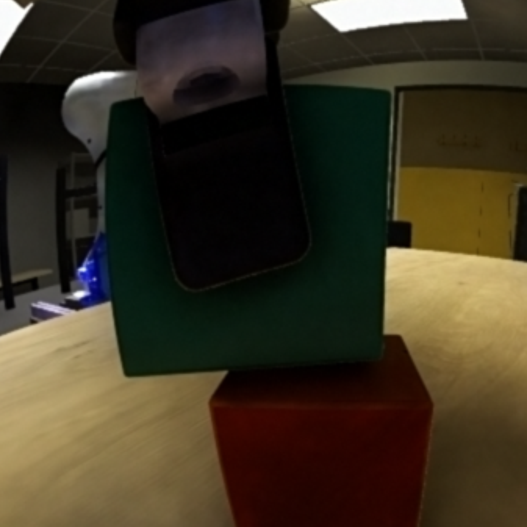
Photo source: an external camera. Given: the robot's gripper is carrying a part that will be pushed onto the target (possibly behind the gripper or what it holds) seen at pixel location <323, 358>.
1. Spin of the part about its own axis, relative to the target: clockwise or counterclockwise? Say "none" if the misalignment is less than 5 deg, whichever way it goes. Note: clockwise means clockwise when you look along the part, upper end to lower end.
Counterclockwise
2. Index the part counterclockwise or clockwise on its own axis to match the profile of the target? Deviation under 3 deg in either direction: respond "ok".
Clockwise
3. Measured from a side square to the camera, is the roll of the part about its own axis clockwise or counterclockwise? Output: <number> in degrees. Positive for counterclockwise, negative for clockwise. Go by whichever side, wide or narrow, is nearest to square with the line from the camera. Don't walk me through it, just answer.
-5
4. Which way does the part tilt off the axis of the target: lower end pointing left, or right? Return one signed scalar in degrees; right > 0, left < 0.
1
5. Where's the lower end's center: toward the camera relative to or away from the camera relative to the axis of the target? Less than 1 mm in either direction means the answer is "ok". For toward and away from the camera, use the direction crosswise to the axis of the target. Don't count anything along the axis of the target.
Away
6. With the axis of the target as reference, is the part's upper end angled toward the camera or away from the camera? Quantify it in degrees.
Away, 1 deg
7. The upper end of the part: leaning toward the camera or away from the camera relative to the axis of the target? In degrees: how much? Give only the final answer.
Away, 1 deg
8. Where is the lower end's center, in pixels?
(257, 333)
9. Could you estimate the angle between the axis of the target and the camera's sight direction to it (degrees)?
69 deg
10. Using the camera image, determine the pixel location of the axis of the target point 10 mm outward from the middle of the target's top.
(323, 312)
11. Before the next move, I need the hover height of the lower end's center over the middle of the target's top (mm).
1.6 mm
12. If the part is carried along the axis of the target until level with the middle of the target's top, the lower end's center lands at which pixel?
(257, 339)
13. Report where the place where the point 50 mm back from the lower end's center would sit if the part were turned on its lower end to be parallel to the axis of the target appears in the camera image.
(259, 121)
